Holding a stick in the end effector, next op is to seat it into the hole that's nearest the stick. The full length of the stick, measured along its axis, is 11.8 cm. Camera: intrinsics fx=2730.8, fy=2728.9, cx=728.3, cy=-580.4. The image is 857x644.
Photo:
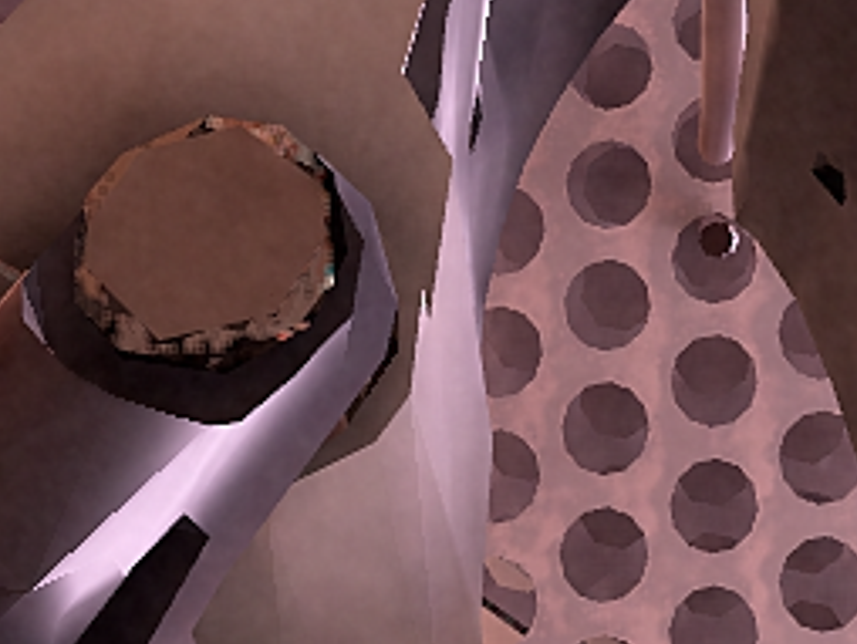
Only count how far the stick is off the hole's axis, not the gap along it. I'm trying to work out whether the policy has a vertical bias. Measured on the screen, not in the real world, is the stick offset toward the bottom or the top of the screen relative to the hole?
Bottom

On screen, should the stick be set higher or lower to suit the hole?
higher

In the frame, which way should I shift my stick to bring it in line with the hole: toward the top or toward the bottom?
top

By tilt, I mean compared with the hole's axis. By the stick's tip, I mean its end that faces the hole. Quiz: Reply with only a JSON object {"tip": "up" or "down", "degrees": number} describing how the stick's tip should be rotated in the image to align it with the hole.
{"tip": "up", "degrees": 12}
